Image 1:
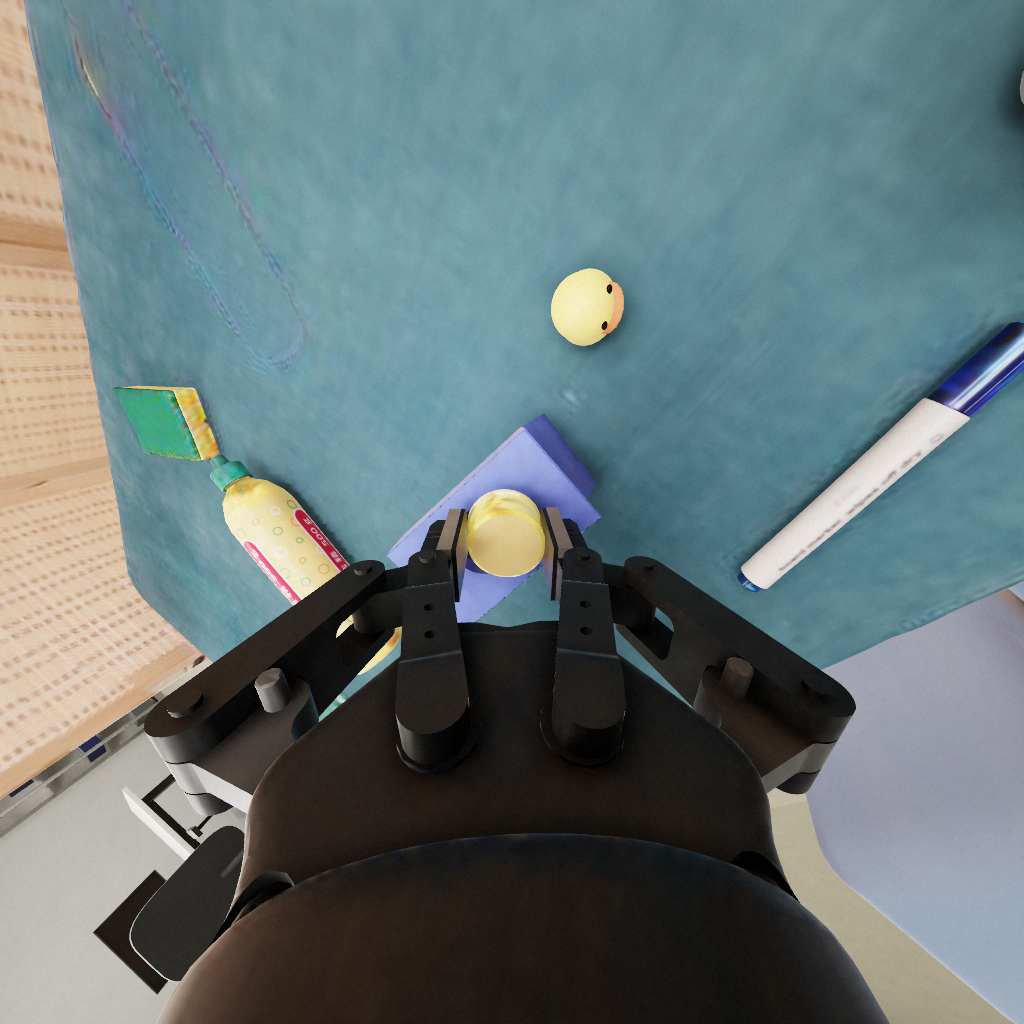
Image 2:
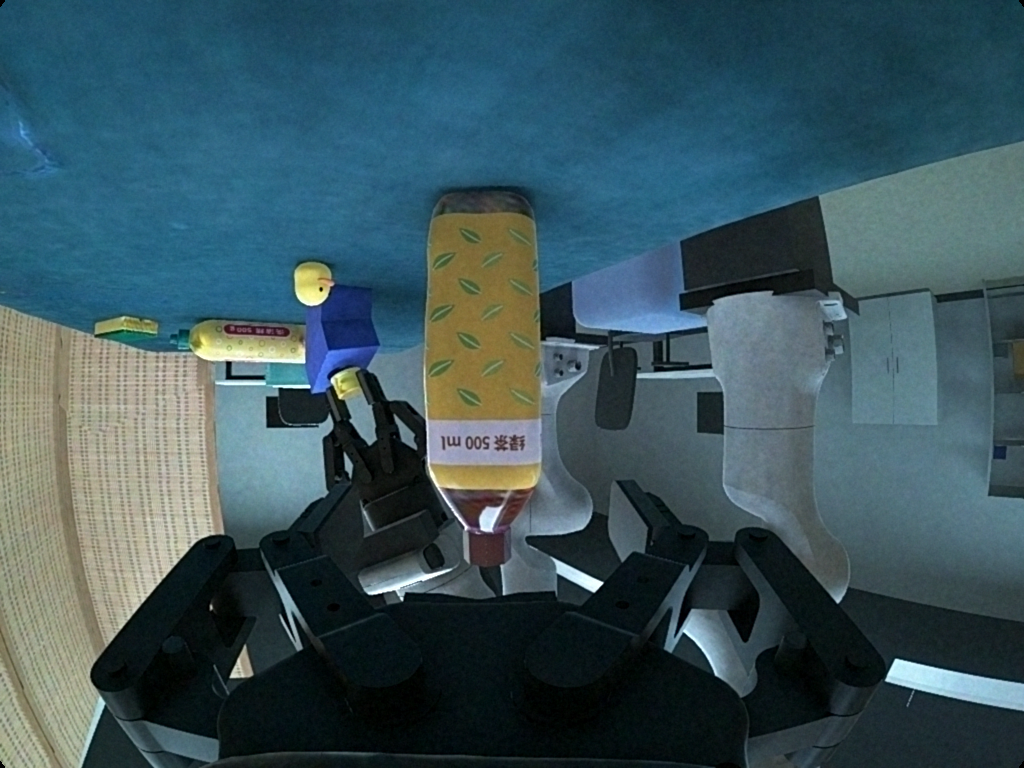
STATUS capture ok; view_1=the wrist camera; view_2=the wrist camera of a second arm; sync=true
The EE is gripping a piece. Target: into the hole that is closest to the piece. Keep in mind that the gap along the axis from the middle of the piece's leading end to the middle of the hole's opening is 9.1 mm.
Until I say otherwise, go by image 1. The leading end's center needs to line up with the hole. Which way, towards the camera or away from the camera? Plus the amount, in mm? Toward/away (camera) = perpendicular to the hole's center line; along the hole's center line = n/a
12.4 mm away
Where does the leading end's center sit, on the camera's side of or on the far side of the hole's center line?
Camera's side
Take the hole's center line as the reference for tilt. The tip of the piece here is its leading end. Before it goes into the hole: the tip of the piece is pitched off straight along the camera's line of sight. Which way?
Toward the lens
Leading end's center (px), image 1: [504, 522]
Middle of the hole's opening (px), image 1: [485, 541]
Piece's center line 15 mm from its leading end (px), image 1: [505, 537]
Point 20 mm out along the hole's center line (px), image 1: [483, 556]
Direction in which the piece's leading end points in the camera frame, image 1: [-0.04, -0.40, 0.92]
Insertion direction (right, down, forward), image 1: [-0.03, -0.24, 0.97]
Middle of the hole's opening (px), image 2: [342, 373]
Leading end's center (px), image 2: [345, 374]
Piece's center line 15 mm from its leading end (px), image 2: [350, 387]
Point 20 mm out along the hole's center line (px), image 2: [347, 389]
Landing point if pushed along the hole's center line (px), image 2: [343, 366]
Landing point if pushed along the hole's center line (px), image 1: [504, 517]
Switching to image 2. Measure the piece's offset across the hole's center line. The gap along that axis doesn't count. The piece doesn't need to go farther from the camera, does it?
Yes, it does.
